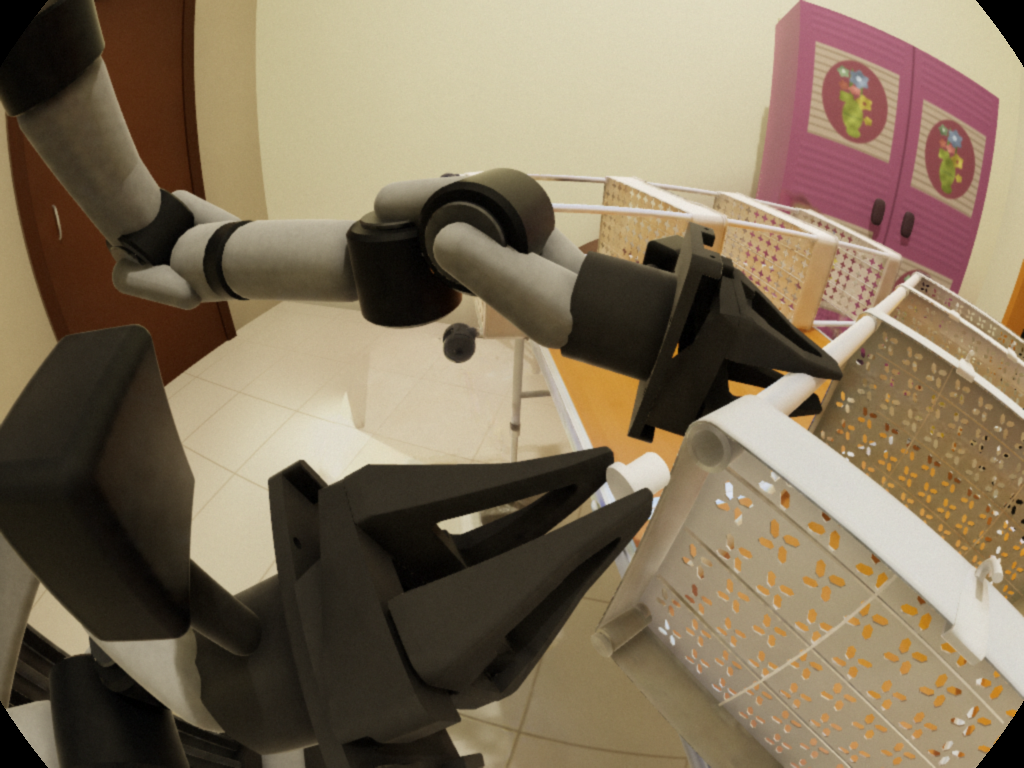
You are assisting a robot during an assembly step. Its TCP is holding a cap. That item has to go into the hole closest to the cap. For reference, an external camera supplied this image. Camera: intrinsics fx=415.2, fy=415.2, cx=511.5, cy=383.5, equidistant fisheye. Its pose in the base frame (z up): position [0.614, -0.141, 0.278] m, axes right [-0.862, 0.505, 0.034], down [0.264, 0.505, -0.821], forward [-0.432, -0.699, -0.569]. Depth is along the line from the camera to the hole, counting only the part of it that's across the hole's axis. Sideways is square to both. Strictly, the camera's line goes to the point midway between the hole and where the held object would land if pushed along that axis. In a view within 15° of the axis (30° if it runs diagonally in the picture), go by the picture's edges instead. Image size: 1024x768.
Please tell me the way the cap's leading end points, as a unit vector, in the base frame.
[-0.97, 0.05, 0.24]
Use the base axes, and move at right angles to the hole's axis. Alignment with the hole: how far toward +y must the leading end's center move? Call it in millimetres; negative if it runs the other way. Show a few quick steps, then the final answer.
Move toward the bottom of the picture ≈ 3.6 mm, along [-0.02, 0.89, -0.45]
Move away from the viewer ≈ -8.4 mm, along [0.01, -0.45, -0.89]
y: 3.6 × 0.89 + -8.4 × -0.45 = 7.0 mm
Answer: 7.0
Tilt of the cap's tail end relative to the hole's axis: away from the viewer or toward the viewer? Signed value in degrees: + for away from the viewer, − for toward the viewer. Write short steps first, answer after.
If it were straight, the cap would be seen about 50° from end-on
It's seen about 64° from end-on
Its tail end leans 64 - 50 = 14° away from the viewer, so its leading end points toward the viewer
Answer: 14
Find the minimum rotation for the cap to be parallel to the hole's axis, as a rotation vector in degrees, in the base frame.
[0, -14, 4]
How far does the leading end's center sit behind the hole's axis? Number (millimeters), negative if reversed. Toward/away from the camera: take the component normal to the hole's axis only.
8.4
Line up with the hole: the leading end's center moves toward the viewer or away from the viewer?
toward
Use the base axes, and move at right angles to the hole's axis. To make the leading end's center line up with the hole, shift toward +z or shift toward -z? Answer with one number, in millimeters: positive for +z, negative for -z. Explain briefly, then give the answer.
Move toward the bottom of the picture ≈ 3.6 mm, along [-0.02, 0.89, -0.45]
Move away from the viewer ≈ -8.4 mm, along [0.01, -0.45, -0.89]
z: 3.6 × -0.45 + -8.4 × -0.89 = 5.9 mm
Answer: 5.9
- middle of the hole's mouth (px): [707, 448]
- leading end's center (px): [658, 467]
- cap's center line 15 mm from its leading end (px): [623, 490]
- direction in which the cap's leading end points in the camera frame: [0.87, -0.42, 0.25]
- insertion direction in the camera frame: [0.85, -0.28, 0.45]
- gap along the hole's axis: 16.4 mm
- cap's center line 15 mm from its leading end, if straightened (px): [627, 486]
